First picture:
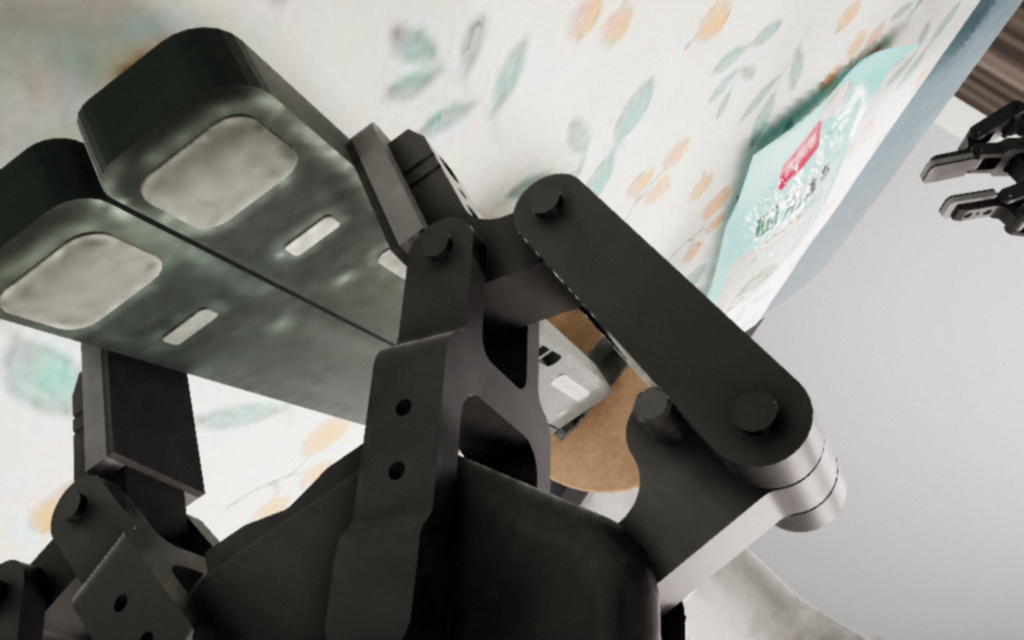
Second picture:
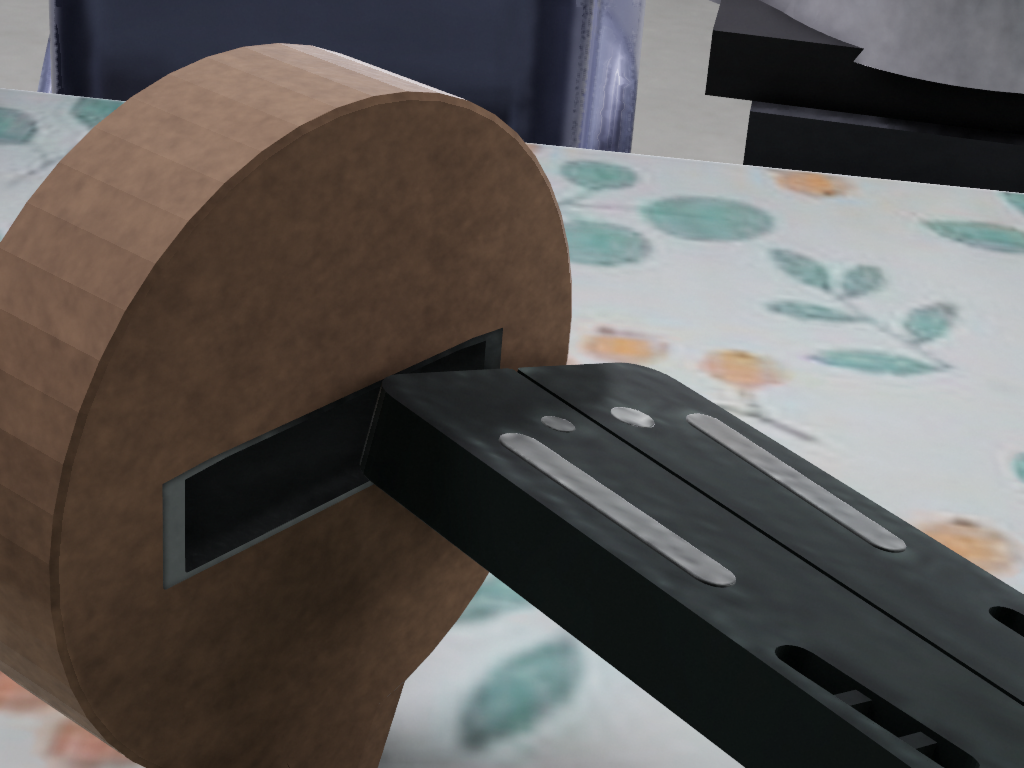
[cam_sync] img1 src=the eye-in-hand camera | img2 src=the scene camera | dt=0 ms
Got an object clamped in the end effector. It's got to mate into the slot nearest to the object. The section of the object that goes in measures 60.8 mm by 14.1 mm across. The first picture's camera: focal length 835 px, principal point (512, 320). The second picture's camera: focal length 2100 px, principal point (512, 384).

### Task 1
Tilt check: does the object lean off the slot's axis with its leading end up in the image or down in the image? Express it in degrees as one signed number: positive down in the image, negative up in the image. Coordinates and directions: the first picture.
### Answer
9

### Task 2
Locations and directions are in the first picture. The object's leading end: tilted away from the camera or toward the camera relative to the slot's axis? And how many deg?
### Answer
Away, 4 degrees

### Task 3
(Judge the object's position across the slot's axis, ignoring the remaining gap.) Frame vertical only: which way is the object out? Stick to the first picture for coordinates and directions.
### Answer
Toward the bottom

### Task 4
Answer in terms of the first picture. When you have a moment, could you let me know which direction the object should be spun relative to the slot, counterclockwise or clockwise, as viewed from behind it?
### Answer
Counterclockwise

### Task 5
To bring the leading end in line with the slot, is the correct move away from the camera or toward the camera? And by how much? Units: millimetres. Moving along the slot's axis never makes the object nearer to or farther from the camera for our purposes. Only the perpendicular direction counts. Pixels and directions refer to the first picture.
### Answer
Toward, 18.9 mm

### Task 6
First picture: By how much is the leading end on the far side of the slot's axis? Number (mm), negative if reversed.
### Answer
18.9

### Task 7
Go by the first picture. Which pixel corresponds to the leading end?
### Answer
(551, 416)

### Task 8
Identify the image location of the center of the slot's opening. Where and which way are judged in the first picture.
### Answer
(598, 371)

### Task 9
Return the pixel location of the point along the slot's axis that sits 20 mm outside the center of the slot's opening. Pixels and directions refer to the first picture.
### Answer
(584, 368)

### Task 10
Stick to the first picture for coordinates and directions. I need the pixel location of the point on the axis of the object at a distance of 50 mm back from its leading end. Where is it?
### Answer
(516, 397)

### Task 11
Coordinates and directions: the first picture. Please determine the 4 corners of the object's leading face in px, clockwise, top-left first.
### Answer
(494, 437), (593, 370), (609, 395), (508, 462)

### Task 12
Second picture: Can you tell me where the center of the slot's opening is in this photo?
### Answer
(344, 448)

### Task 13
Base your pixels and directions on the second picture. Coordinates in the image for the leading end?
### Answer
(501, 407)

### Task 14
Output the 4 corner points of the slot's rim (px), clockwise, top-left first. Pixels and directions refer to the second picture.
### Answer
(185, 476), (486, 337), (479, 425), (185, 573)

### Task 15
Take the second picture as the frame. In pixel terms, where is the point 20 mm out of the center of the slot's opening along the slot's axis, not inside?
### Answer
(445, 500)

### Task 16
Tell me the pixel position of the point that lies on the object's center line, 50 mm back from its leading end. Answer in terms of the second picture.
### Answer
(728, 562)

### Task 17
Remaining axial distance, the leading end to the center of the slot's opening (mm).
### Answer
5.7 mm

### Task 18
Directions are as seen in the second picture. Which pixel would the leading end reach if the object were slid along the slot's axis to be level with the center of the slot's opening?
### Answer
(473, 394)

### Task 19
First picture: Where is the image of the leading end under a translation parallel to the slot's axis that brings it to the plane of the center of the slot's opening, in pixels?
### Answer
(555, 416)

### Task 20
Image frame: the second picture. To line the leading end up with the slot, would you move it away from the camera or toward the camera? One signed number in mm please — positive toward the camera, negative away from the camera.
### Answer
24.3

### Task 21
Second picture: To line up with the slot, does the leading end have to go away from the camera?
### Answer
No

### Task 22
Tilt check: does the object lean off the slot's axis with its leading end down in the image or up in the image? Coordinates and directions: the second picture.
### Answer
Up

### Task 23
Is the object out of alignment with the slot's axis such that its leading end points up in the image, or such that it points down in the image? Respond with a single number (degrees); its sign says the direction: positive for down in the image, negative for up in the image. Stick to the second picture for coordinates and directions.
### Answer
-7
